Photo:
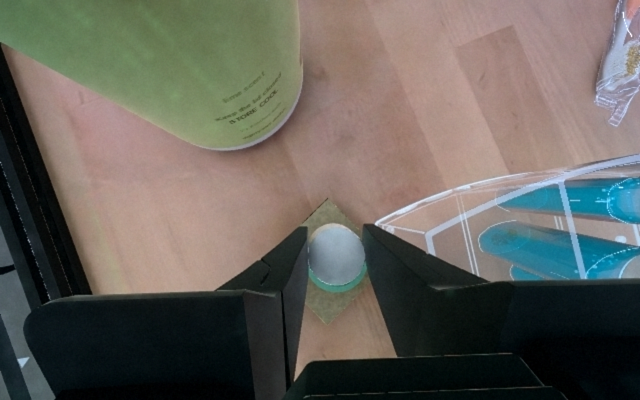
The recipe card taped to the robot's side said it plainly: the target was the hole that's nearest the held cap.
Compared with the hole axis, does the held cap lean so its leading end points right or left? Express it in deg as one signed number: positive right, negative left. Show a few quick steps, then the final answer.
Leading end at x=333, y=249
10 mm back along its center line: x=334, y=252
If it were straight, that would be at x=335, y=252
The difference has a component of 0.1 px left
At about 2.43 px/mm, that's 0.1 / 2.43 = 0.0 mm
Its rear end leans asin(0.0 / 10) = 0° that way
=> 0
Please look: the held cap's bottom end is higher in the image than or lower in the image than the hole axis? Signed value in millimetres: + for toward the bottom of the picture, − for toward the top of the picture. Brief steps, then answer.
Leading end at x=333, y=249, hole at x=336, y=260
Gap along the axis ≈ 27.5 mm
Pushed straight in, it lands at x=329, y=241
Its miss has a component of 19.3 px toward the top of the picture
Scale that way ≈ 1.8 px/mm
Offset = 19.3 / 1.8 = 10.7 mm
=> -10.7
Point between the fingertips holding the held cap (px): x=333, y=238
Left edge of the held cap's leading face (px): x=307, y=249
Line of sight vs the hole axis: 12°
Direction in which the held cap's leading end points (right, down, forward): [-0.02, 0.05, 1.00]
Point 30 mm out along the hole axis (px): x=342, y=274
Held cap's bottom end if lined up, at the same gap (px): x=342, y=273
